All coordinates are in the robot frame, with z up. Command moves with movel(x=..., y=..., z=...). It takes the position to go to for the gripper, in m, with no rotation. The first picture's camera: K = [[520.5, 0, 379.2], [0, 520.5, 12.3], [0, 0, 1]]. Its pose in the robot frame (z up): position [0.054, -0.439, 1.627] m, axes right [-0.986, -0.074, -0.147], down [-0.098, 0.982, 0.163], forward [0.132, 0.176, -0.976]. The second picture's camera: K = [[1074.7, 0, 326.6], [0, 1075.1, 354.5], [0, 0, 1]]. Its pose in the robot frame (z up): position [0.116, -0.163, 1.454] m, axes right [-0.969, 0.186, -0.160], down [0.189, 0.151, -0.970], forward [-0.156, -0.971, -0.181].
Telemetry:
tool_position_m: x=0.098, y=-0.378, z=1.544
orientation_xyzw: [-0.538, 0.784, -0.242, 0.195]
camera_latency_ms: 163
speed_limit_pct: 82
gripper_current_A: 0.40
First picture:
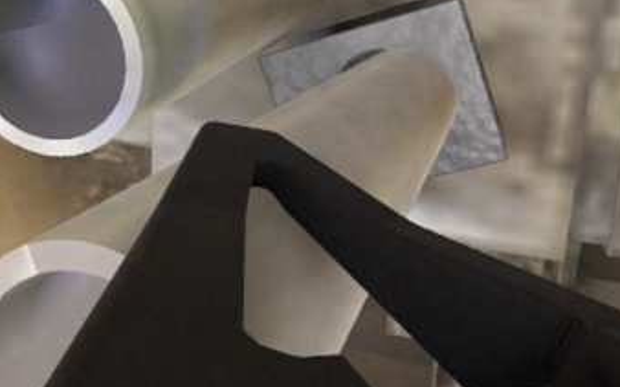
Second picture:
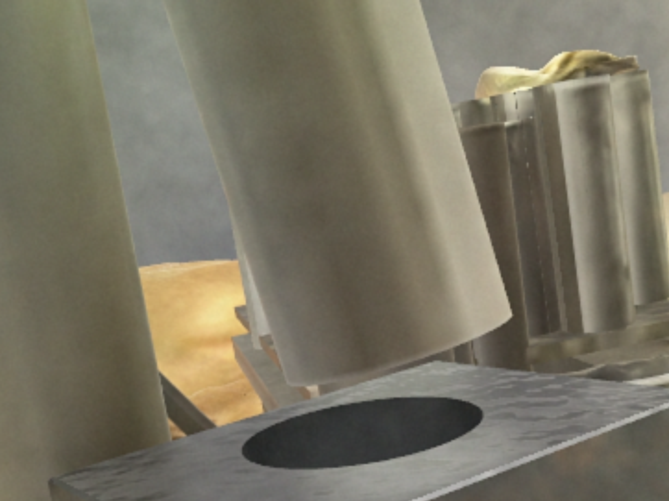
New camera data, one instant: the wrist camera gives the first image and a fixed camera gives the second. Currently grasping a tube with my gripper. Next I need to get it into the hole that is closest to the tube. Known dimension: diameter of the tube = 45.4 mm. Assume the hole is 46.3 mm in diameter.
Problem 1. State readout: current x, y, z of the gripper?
x=0.098, y=-0.378, z=1.544
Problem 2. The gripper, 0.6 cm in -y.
movel(x=0.098, y=-0.384, z=1.544)
